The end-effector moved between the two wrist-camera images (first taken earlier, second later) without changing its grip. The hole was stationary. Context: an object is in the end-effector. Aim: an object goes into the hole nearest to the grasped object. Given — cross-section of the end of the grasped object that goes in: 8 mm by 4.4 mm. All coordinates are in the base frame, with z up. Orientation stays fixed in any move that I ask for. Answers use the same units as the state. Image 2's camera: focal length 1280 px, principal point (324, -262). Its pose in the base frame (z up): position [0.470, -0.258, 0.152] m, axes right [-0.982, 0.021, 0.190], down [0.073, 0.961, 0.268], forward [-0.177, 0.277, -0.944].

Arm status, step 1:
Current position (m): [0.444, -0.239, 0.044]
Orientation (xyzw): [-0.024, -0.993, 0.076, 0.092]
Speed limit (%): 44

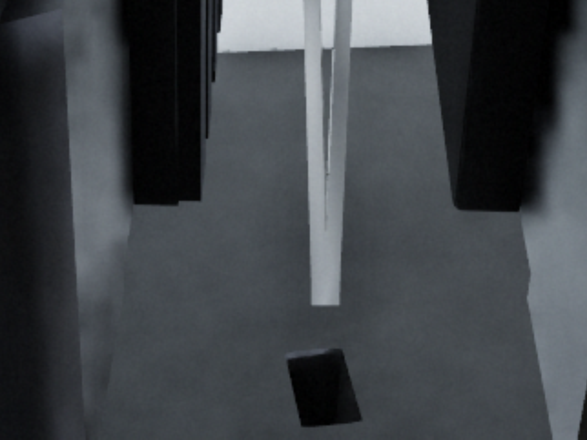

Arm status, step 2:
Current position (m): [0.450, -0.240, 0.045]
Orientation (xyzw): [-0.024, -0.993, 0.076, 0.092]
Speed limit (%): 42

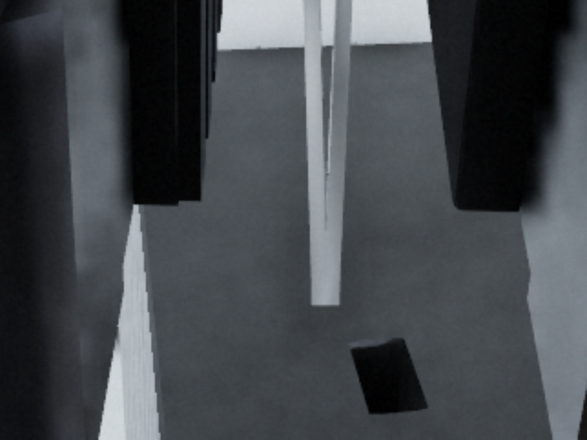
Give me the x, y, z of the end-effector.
[0.450, -0.240, 0.045]
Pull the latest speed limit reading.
42%
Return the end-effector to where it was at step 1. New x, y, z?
[0.444, -0.239, 0.044]
